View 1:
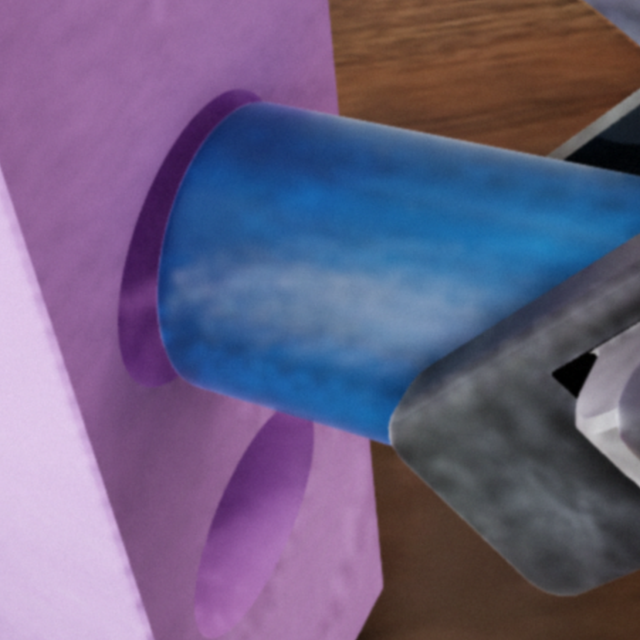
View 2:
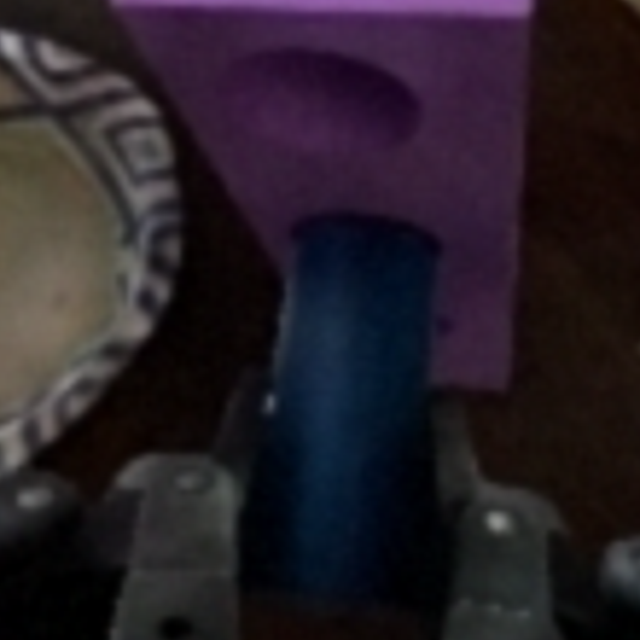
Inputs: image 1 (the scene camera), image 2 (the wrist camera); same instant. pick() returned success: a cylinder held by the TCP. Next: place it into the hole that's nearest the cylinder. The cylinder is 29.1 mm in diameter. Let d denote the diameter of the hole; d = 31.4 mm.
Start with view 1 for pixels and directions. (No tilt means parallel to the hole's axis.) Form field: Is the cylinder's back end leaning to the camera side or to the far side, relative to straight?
The back end leans 4° to the camera side.
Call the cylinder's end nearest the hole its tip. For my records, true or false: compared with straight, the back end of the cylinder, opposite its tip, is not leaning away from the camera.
True
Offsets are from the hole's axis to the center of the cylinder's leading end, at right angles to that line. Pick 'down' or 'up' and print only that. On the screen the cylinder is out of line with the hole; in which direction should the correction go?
down
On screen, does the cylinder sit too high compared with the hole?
Yes
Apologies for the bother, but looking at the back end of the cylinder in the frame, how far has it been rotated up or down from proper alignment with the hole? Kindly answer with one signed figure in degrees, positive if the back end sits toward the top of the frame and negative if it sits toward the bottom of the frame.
+5°
